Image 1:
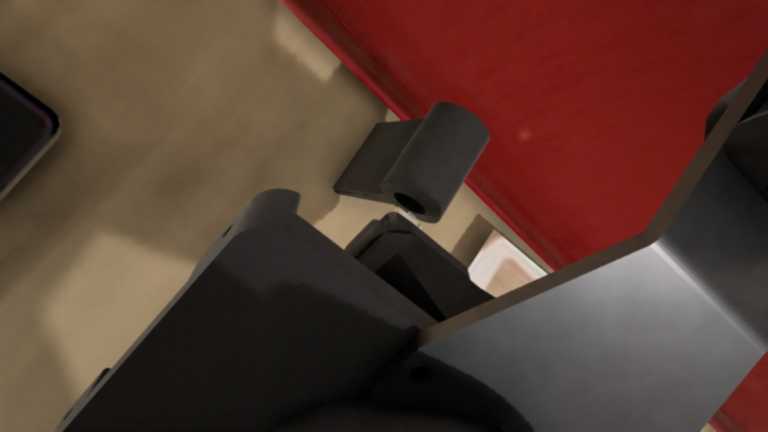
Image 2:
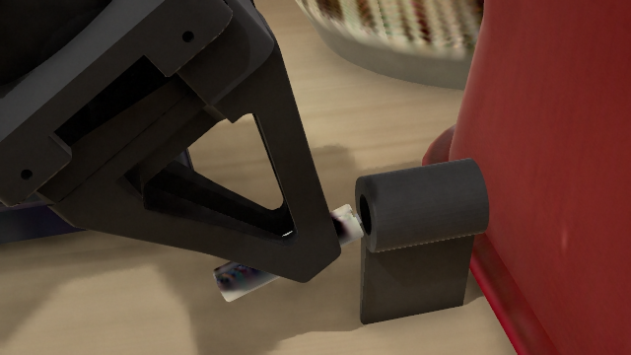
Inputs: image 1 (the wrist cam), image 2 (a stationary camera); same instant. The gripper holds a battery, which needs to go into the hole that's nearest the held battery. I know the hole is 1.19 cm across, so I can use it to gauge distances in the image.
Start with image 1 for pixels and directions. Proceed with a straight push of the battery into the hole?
No. Swing the battery's back end 7° right and 18° closer to the camera, pivoting on its leading end. Shift the battery 2.6 mm left. Then push it straight in.
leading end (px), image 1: (412, 214)
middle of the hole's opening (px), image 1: (409, 203)
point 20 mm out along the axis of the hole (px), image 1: (376, 255)
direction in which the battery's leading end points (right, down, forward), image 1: [0.64, -0.77, -0.04]
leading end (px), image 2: (359, 217)
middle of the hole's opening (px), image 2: (365, 214)
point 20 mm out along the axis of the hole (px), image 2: (297, 226)
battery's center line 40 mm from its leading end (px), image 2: (232, 280)
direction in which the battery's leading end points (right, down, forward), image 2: [0.90, -0.44, 0.01]
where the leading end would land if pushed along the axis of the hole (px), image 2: (367, 216)
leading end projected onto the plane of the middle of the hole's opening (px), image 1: (416, 208)

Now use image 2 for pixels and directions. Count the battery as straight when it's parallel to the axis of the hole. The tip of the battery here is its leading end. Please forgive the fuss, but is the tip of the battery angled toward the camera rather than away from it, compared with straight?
Yes
